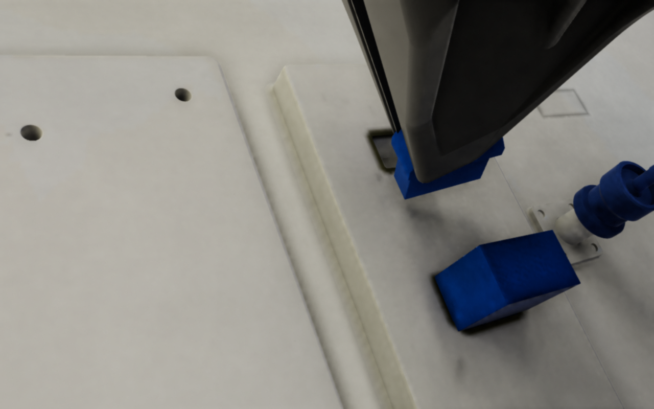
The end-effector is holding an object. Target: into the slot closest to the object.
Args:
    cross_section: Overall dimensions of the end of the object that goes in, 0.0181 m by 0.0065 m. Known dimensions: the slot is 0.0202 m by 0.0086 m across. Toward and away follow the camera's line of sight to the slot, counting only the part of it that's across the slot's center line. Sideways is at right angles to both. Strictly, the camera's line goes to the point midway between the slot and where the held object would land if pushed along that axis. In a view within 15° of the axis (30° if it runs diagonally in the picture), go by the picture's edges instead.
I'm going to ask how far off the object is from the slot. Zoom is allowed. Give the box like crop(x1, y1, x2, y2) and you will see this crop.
crop(340, 110, 540, 310)
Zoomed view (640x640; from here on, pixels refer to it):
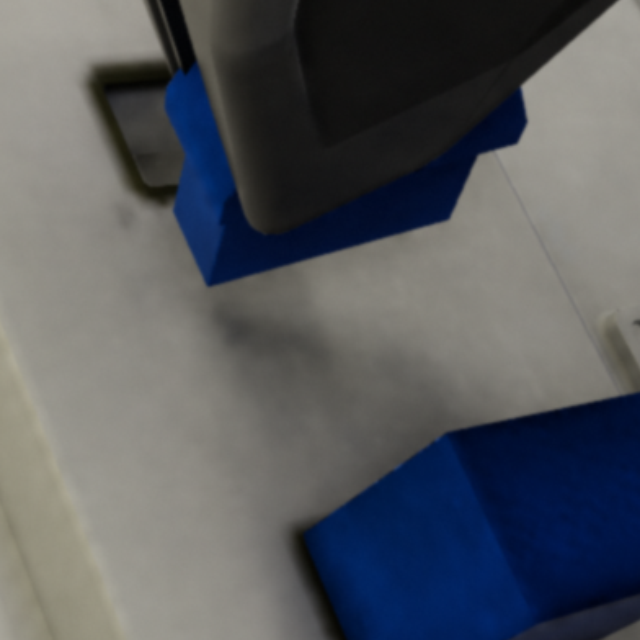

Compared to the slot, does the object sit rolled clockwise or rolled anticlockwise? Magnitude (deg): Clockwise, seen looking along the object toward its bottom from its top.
clockwise, 3°

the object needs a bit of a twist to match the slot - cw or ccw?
ccw

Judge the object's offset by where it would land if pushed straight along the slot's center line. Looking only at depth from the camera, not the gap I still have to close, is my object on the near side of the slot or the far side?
It's on the near side.

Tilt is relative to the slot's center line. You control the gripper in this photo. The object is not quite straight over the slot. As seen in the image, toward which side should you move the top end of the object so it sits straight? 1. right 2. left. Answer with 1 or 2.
1

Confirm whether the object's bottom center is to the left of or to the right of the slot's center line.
right

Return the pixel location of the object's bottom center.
x=312, y=215

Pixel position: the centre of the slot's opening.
x=235, y=123

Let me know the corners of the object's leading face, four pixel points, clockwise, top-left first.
x=169, y=211, x=411, y=145, x=453, y=219, x=207, y=288

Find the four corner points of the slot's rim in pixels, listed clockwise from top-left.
x=101, y=83, x=315, y=66, x=362, y=161, x=147, y=186

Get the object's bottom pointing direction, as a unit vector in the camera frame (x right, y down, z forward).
[-0.04, 0.53, 0.85]

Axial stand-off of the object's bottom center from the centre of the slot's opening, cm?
0.79 cm

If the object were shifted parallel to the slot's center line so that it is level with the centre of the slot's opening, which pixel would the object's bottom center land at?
x=250, y=273
